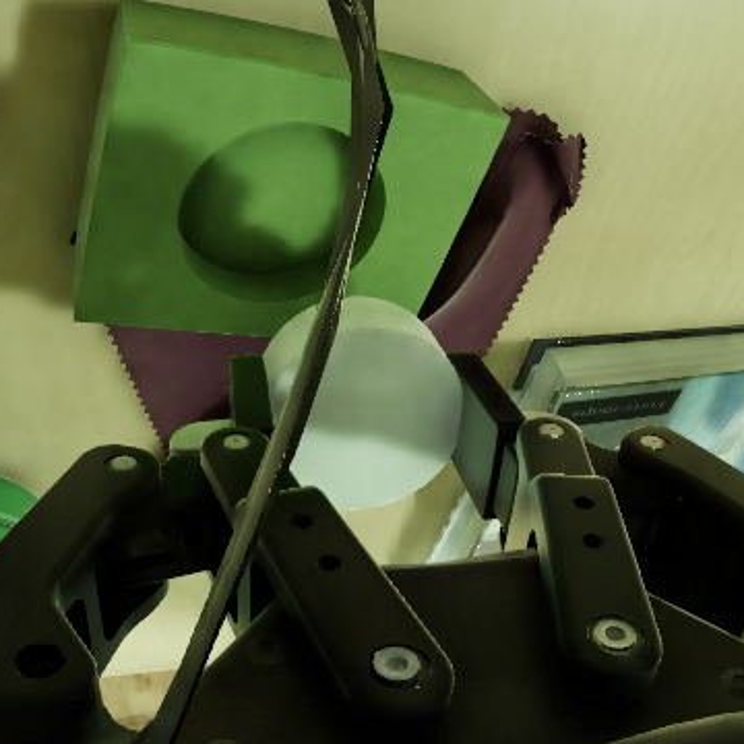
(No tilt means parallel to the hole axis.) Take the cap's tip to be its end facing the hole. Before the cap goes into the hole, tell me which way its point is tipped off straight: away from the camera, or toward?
Away
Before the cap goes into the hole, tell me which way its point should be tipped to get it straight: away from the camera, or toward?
Toward
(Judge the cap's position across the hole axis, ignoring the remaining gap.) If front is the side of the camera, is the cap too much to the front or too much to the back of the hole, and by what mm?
Too much to the back, 34 mm.
